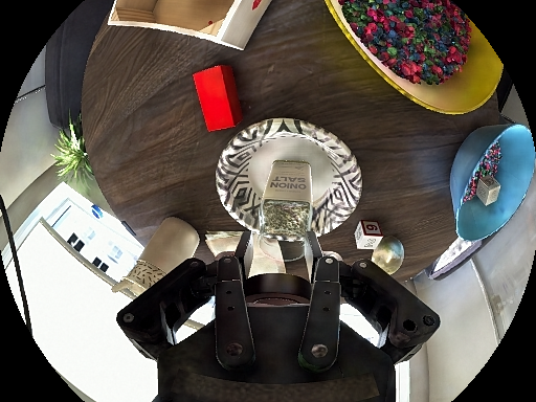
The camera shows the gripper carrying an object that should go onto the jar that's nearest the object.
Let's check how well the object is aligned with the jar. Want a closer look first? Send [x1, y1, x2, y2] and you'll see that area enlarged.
[200, 210, 330, 340]
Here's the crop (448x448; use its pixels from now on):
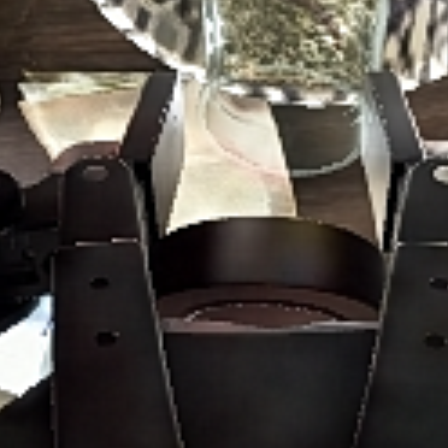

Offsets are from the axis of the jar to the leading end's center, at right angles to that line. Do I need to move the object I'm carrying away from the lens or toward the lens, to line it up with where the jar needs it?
I need to move it toward the lens.

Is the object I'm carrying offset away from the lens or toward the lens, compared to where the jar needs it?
It's offset away from the lens.

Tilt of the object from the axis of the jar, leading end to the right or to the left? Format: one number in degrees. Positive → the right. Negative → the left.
-5

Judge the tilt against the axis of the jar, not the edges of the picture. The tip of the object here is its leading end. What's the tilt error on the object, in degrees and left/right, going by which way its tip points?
5° left

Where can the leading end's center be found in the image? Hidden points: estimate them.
(266, 271)

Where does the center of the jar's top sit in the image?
(284, 126)

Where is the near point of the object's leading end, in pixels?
(275, 215)

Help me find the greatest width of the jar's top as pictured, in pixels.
179

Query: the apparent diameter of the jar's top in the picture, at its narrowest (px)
108

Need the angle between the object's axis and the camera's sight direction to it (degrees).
65

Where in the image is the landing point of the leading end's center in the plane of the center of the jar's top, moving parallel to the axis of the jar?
(286, 133)

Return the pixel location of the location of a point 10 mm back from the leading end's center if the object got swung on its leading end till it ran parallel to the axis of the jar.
(259, 319)
